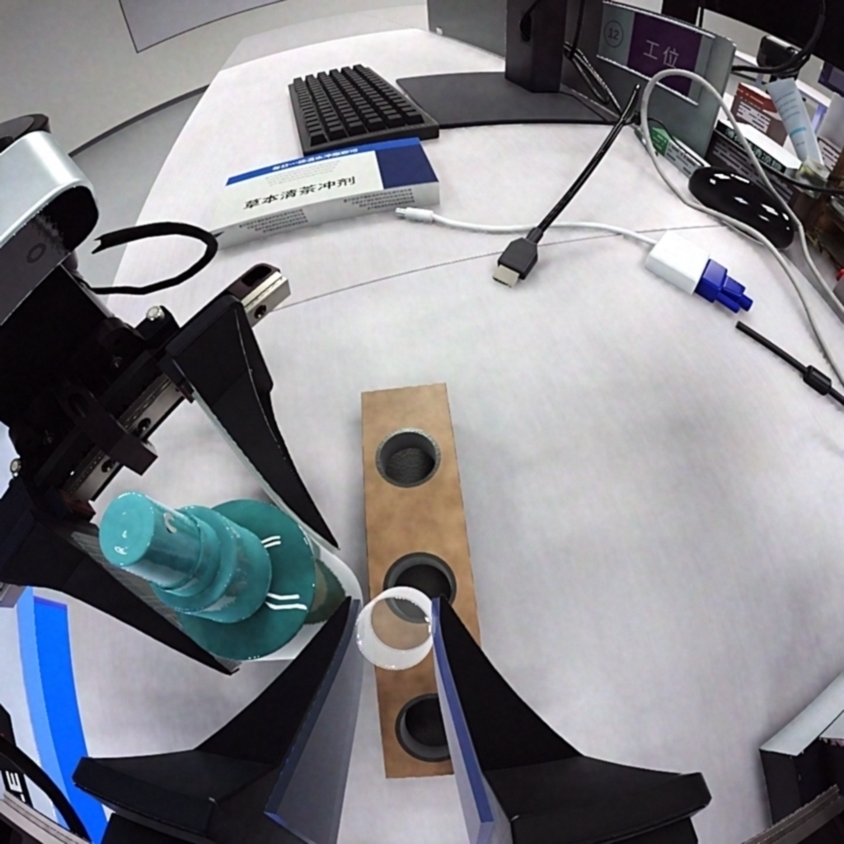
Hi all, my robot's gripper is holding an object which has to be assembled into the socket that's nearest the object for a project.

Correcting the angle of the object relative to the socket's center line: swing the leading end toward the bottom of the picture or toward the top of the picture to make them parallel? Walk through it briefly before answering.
Leading end at (402, 619)
20 mm back along its center line: (396, 630)
If it were straight, that would be at (394, 616)
The difference has a component of 13.2 px toward the bottom of the picture
At about 3.8 px/mm, that's 13.2 / 3.8 = 3.5 mm
Its top leans asin(3.5 / 20) = 10° that way, so its leading end points toward the top of the picture
So: Down

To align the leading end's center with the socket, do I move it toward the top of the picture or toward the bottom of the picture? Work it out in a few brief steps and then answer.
Leading end at (402, 619), socket at (419, 587)
Gap along the axis ≈ 15.2 mm
Pushed straight in, it lands at (407, 621)
Its miss has a component of 34.1 px toward the bottom of the picture
Scale that way ≈ 2.87 px/mm
Offset = 34.1 / 2.87 = 11.9 mm
So: Up

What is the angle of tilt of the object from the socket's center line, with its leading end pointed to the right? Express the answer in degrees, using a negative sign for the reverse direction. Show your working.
Leading end at (402, 619)
20 mm back along its center line: (396, 630)
If it were straight, that would be at (394, 616)
The difference has a component of 1.6 px to the right
At about 3.92 px/mm, that's 1.6 / 3.92 = 0.4 mm
Its top leans asin(0.4 / 20) = 1° that way, so its leading end points to the left
So: -1
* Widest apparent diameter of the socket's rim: 64 px
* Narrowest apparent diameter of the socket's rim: 61 px
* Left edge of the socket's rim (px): (387, 587)
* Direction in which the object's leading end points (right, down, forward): [0.04, 0.33, 0.94]
